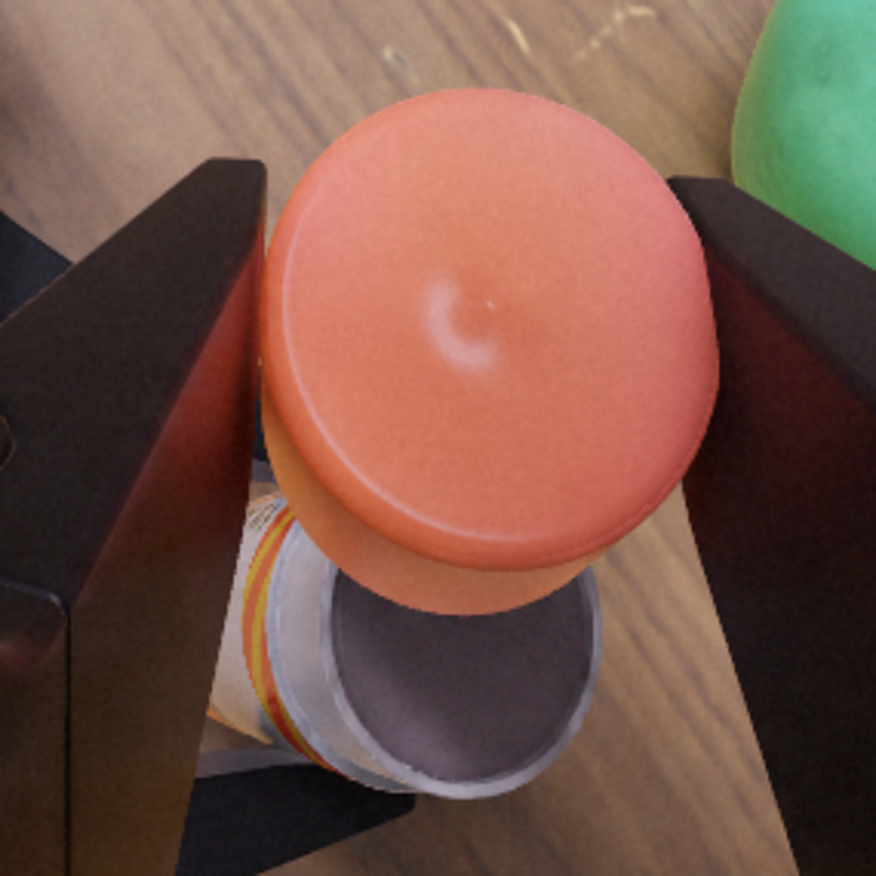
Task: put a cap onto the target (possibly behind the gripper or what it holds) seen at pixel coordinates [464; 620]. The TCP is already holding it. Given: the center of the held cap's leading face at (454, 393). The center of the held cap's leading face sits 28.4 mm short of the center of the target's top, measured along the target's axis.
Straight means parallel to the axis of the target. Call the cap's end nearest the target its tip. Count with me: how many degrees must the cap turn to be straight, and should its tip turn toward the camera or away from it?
10.8 degrees, toward the camera.

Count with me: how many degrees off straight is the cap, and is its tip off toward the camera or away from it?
10.8 degrees, away from the camera.

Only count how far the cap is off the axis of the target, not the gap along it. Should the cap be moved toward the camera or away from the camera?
away from the camera

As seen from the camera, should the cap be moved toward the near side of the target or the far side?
far

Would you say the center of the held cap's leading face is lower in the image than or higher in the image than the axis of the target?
higher
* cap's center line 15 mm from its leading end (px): (475, 343)
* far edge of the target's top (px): (602, 597)
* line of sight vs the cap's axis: 12.2°
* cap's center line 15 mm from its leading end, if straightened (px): (523, 367)
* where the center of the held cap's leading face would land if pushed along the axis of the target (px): (359, 429)
